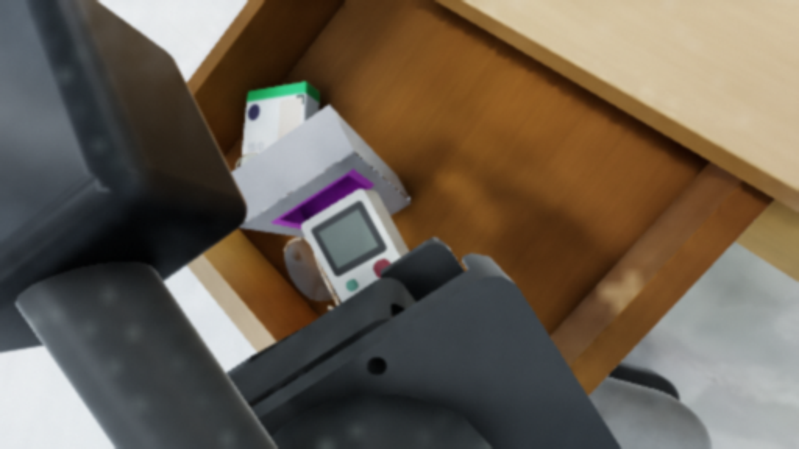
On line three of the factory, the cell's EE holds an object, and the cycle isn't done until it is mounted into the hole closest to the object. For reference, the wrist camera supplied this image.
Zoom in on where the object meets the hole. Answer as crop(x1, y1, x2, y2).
crop(270, 90, 480, 300)
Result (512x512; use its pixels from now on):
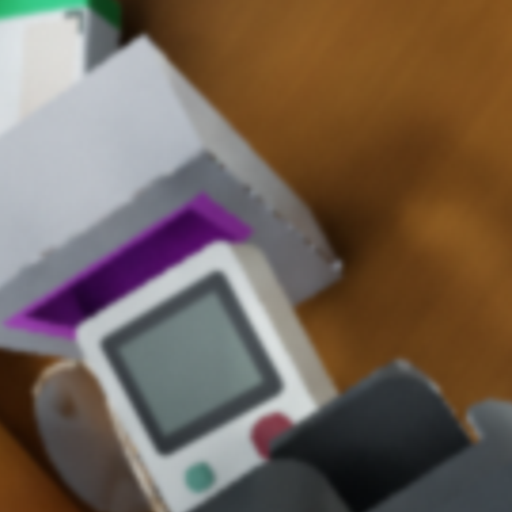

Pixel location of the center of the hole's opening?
[136, 275]

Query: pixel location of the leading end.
[167, 283]

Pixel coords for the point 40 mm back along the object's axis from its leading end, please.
[252, 440]

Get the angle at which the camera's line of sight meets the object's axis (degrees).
80 degrees

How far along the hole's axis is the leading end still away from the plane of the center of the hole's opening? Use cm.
0.6 cm

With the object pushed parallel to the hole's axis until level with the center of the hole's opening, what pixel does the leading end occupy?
[156, 261]

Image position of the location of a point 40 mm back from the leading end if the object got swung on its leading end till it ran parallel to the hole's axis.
[246, 441]

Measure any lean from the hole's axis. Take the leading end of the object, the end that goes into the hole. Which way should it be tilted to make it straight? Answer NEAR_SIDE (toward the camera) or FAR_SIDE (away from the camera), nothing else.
FAR_SIDE

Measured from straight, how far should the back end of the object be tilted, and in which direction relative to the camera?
11°, toward the camera

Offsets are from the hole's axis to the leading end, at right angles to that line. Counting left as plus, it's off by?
-6 mm

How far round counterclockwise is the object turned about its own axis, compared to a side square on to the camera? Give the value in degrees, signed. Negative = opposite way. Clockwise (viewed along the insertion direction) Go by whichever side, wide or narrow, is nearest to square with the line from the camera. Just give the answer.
+20

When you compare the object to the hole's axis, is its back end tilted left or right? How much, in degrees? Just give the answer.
right, 2 degrees

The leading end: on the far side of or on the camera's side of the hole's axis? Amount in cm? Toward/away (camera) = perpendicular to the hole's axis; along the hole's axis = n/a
camera's side, 0.2 cm
